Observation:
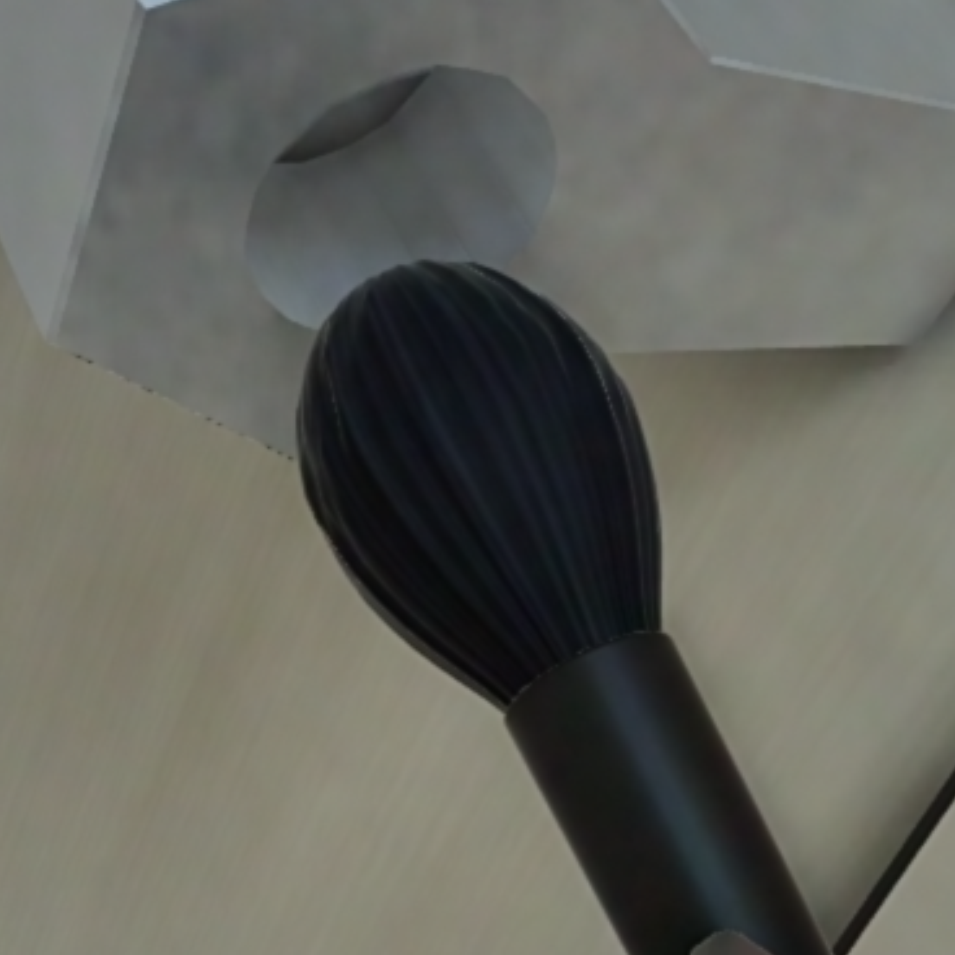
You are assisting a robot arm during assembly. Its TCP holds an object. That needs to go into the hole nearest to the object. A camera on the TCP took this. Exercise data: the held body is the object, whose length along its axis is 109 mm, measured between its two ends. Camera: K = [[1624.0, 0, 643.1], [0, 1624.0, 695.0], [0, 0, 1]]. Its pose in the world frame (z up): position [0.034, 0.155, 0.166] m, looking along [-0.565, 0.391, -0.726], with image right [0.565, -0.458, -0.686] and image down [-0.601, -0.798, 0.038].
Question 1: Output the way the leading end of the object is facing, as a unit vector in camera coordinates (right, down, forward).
[-0.45, -0.85, 0.28]
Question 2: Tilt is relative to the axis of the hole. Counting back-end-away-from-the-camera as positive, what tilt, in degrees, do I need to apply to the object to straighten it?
-6.9 degrees
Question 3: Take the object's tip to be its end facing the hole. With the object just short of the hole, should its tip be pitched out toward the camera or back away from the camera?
Back away from the camera
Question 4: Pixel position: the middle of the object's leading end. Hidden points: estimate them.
(387, 295)
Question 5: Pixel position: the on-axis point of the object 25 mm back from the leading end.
(515, 541)
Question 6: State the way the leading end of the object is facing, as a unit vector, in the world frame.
[0.10, 0.99, 0.07]
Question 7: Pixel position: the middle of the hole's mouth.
(407, 209)
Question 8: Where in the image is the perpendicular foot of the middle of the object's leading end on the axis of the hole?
(431, 250)
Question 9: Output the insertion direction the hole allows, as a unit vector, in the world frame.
[0.00, 1.00, 0.00]
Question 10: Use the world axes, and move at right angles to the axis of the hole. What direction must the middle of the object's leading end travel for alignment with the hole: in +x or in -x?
+x
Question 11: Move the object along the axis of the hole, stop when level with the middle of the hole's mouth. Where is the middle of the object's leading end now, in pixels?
(364, 255)
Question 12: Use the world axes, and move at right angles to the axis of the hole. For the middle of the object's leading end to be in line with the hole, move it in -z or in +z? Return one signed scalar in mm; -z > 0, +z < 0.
1.4
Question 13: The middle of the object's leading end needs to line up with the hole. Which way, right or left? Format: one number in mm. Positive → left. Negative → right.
-5.0
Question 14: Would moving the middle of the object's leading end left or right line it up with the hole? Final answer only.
Right
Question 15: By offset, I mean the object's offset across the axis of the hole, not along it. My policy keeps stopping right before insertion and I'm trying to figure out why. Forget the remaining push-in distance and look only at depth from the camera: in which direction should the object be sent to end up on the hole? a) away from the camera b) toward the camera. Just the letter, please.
b
